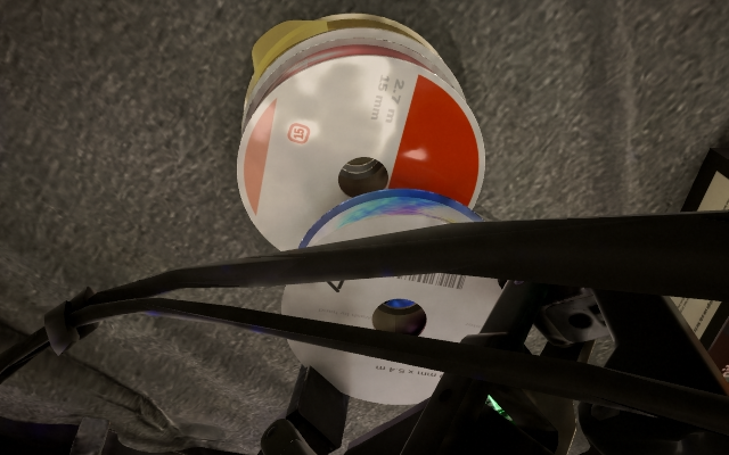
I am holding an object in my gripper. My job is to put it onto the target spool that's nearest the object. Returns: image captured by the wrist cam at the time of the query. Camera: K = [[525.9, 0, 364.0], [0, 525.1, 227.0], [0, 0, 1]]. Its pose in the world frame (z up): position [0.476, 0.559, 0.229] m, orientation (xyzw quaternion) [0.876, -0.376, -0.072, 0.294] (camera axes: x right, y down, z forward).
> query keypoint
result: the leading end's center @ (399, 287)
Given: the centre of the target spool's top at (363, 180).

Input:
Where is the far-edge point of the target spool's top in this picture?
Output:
(383, 273)

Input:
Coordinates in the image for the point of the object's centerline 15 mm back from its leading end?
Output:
(400, 311)

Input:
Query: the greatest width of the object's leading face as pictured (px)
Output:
218 px

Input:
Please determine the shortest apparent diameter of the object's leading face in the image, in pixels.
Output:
179 px

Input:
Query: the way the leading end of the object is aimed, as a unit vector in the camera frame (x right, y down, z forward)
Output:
[0.04, -0.48, 0.87]

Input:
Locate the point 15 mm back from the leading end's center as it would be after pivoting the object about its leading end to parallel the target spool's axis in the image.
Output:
(405, 315)

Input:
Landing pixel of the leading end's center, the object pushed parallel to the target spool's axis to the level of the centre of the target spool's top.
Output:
(387, 235)

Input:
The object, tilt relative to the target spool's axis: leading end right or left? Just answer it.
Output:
Right

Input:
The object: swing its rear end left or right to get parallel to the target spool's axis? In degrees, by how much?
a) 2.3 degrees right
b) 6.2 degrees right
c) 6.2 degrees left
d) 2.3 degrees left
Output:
b

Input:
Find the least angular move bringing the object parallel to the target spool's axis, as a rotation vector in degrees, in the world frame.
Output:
[10, 1, 0]

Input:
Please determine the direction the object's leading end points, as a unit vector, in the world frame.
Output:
[0.02, -0.17, -0.99]

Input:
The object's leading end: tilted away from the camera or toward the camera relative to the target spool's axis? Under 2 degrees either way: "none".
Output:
Away

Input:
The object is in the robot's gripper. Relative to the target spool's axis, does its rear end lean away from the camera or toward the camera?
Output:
Toward

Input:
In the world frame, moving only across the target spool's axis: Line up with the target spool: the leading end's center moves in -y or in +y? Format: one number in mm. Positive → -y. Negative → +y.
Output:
-27.3

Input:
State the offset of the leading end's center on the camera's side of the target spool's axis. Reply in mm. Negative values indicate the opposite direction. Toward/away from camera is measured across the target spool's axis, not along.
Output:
-29.3

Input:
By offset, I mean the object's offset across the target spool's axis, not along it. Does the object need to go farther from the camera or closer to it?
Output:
Closer to the camera, by 29.3 mm.
